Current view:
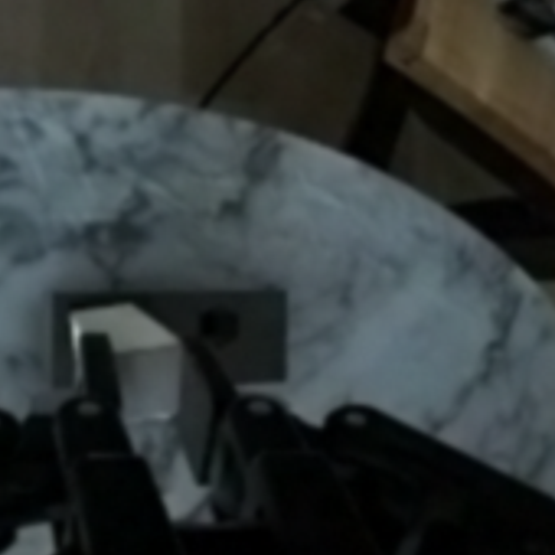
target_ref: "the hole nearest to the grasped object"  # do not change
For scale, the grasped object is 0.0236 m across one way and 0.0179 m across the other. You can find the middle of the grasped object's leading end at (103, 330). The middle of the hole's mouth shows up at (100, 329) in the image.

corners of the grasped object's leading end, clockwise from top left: (69, 311), (132, 303), (137, 350), (75, 358)
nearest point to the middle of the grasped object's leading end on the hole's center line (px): (104, 329)
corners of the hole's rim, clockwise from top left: (69, 304), (131, 304), (131, 352), (69, 354)
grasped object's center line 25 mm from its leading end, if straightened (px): (118, 335)
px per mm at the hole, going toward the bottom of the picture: 2.6
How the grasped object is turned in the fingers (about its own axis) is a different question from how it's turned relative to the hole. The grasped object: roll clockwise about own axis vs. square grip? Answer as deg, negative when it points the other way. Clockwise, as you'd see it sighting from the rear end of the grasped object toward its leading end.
-9.2
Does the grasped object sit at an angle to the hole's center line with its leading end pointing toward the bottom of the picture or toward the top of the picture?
up
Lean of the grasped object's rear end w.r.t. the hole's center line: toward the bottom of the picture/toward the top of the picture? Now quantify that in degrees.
4.5° down
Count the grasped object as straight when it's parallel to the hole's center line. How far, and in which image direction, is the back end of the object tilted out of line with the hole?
5.9° to the left
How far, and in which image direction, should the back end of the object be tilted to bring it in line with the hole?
5.9° to the right
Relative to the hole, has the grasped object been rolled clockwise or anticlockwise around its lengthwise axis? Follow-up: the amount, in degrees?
7.4° anticlockwise
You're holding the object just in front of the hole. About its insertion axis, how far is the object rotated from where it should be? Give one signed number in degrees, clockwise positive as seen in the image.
-7.4°
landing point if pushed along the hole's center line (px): (100, 330)
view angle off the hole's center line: 11.8°
